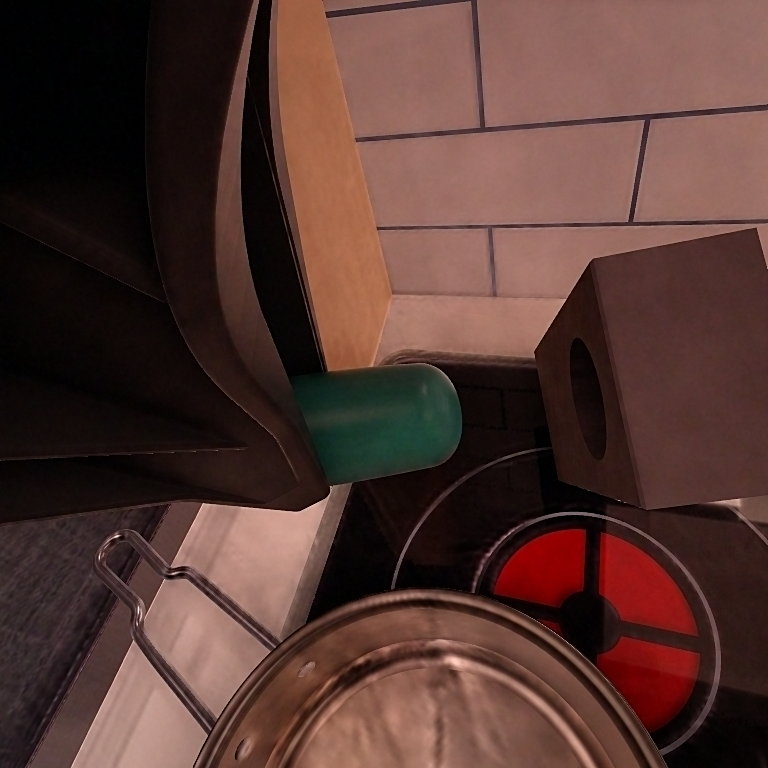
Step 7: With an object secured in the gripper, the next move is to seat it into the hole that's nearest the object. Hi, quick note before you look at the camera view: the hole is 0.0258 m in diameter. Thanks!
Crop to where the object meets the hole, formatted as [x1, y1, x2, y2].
[280, 180, 690, 590]
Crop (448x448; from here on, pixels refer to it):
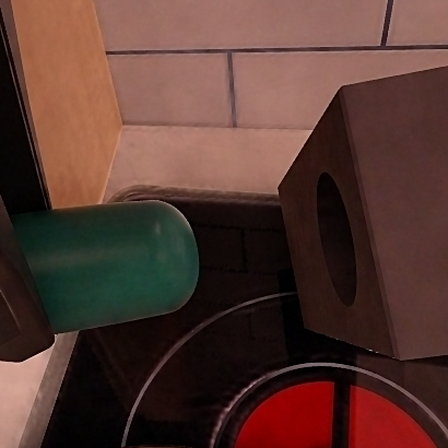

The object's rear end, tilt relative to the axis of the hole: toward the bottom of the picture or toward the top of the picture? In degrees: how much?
Up, 0.3 degrees
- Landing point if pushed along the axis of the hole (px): (333, 229)
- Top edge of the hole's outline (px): (322, 172)

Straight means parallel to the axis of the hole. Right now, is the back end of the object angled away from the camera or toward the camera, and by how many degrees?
Away from the camera, 3.1 degrees
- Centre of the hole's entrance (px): (334, 239)
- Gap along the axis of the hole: 25.8 mm
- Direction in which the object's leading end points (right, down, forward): [0.97, -0.16, -0.20]
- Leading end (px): (197, 250)
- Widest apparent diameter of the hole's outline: 137 px
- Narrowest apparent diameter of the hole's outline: 31 px
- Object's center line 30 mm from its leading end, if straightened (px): (50, 273)

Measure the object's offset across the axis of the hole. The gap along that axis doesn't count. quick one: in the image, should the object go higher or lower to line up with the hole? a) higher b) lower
b

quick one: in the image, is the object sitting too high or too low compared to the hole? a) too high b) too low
a
